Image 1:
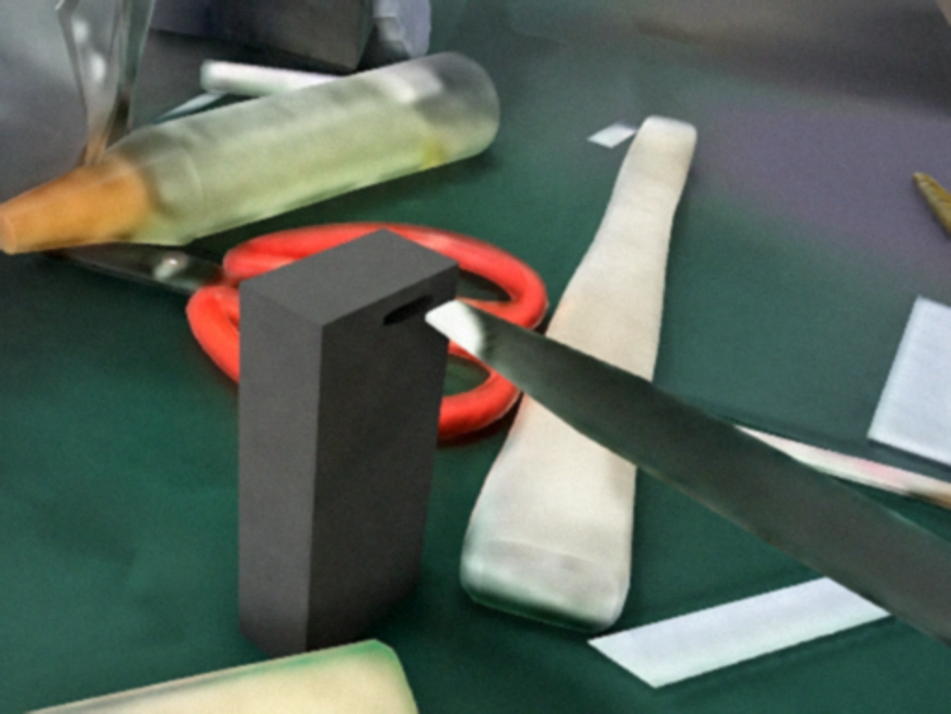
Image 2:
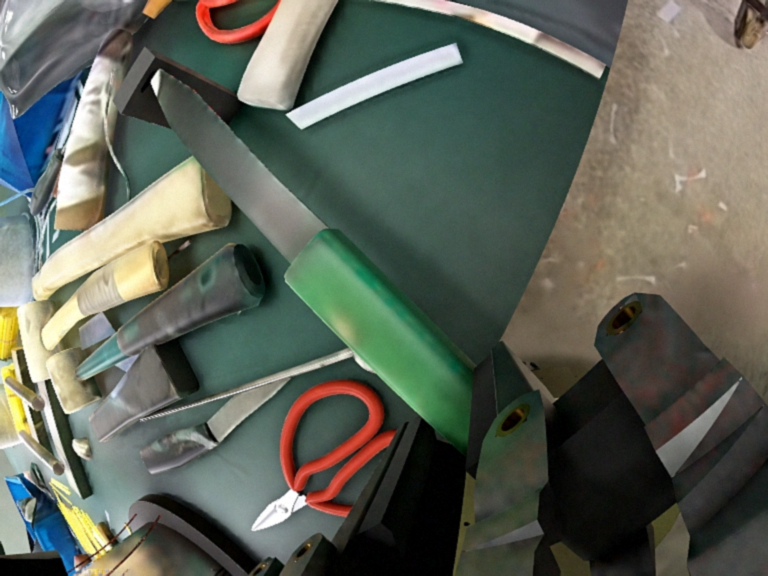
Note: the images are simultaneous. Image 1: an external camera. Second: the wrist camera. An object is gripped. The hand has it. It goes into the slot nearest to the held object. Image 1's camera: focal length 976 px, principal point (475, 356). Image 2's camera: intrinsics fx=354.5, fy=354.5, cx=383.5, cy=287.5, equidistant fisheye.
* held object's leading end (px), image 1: (441, 309)
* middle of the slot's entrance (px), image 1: (408, 310)
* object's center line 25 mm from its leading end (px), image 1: (567, 380)
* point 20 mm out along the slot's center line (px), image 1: (509, 360)
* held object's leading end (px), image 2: (155, 75)
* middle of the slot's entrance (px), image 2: (147, 82)
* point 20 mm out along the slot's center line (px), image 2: (161, 98)
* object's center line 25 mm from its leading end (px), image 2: (176, 97)
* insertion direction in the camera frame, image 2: [-0.70, -0.71, 0.13]
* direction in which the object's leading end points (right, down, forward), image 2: [-0.71, -0.70, 0.07]
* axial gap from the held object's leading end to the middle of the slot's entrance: 0.27 cm
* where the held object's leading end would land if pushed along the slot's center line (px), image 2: (153, 73)
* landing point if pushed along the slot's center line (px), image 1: (428, 303)
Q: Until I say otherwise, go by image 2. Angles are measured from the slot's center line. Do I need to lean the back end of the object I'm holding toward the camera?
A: Yes.
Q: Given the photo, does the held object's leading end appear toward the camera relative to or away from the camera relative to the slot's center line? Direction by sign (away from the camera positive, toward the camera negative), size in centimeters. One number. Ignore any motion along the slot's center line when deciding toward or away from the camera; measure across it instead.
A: -0.14
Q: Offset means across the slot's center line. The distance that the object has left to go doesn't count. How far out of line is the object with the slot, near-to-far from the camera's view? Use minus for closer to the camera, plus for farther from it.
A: -1.4 mm
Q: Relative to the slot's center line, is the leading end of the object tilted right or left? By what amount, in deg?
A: 1° left
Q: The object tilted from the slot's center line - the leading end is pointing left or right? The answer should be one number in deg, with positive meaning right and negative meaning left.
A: -1
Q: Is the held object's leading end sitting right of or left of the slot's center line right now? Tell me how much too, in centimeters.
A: 0.48 cm right
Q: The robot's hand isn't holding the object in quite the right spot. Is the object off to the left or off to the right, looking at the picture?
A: It's off to the right.
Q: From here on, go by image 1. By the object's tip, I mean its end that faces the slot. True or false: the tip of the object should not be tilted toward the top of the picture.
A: True
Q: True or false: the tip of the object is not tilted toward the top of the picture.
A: False
